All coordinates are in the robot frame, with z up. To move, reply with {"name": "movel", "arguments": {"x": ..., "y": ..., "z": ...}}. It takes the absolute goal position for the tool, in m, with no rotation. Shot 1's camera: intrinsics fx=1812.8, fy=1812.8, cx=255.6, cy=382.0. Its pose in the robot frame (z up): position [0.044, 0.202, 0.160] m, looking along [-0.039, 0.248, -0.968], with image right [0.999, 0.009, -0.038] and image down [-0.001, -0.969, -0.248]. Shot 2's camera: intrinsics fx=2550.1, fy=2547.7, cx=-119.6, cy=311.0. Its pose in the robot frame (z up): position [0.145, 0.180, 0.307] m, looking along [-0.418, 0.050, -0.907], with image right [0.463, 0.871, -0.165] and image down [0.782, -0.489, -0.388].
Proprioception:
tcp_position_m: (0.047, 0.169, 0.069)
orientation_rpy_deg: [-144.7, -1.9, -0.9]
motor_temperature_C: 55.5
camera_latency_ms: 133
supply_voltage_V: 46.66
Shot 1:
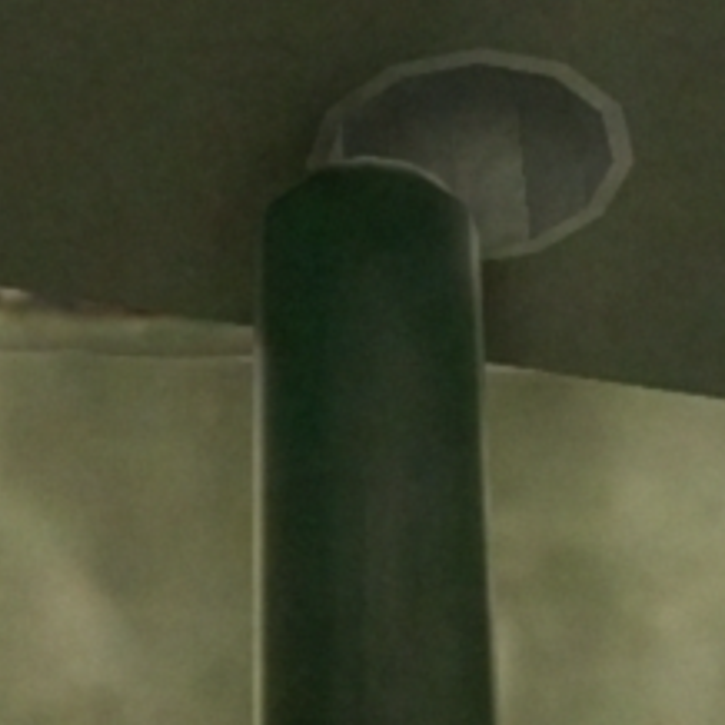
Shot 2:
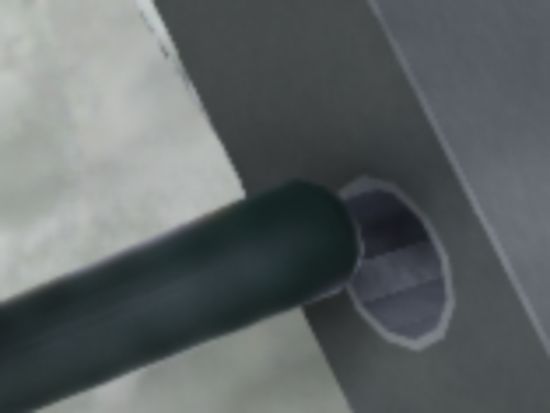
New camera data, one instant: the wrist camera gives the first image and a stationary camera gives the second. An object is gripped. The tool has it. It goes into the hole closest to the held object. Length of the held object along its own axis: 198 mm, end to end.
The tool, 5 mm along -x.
{"name": "movel", "arguments": {"x": 0.042, "y": 0.169, "z": 0.069}}
